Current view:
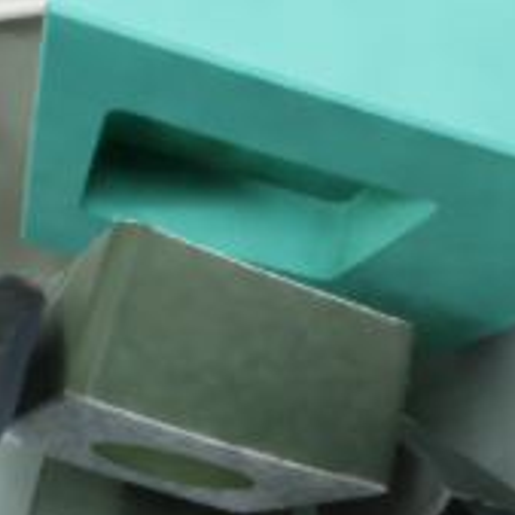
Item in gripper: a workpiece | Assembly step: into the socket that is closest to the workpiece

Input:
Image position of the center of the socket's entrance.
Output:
[238, 210]
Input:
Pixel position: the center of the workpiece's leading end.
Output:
[211, 306]
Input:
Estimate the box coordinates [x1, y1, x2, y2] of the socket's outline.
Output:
[77, 104, 445, 283]
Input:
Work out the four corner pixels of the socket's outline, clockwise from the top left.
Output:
[108, 104], [445, 204], [329, 283], [77, 209]
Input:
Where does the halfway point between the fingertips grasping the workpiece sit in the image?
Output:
[186, 386]
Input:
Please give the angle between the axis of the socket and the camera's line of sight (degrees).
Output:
70.3 degrees
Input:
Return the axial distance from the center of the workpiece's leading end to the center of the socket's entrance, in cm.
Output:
1.33 cm
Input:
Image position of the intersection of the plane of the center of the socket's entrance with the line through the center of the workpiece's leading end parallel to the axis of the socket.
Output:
[235, 209]
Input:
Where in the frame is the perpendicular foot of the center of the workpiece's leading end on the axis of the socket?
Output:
[214, 307]
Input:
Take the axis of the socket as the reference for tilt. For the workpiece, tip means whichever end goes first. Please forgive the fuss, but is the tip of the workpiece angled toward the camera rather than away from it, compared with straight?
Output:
No
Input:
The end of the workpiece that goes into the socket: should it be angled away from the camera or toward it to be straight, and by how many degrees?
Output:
Toward the camera, 7.2°
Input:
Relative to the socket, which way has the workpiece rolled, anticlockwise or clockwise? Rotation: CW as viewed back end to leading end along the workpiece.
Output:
clockwise
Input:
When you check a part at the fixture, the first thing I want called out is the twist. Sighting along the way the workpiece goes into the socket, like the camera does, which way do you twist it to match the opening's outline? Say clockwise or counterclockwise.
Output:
counterclockwise
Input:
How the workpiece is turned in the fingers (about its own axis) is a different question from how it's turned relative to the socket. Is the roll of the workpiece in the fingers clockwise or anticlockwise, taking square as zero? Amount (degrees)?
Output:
clockwise, 7.8 degrees
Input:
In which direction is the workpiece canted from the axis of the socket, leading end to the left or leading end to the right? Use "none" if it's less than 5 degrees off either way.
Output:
none
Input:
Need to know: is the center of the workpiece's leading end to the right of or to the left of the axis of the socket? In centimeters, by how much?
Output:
left, 0.04 cm
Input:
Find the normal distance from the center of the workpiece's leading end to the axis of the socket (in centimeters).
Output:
0.04 cm
